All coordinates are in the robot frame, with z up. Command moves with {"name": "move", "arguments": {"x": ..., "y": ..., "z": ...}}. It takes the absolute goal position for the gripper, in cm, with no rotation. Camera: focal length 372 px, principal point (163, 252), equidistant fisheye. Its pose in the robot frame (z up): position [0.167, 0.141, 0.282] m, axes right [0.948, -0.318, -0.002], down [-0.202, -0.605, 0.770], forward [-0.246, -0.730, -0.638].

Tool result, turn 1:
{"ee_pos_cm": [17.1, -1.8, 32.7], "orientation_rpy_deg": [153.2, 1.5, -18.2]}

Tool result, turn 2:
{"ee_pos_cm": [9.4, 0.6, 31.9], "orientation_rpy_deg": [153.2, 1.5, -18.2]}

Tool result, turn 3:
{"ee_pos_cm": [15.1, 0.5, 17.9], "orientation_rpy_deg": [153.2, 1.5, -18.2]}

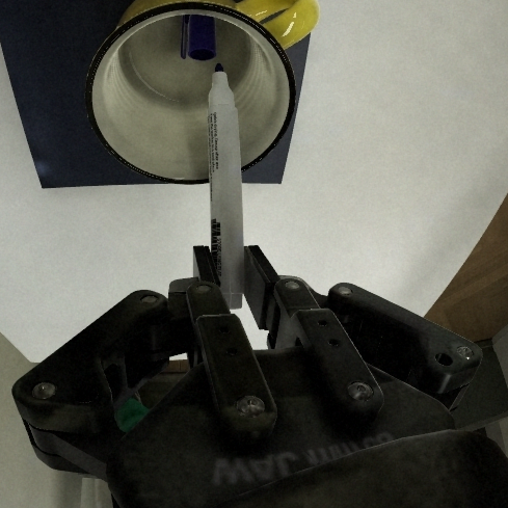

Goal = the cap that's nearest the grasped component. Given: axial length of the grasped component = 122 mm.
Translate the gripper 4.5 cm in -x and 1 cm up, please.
{"name": "move", "arguments": {"x": 10.6, "y": 0.5, "z": 18.9}}

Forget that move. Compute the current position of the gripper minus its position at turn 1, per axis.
[-2.0, 2.3, -14.8]
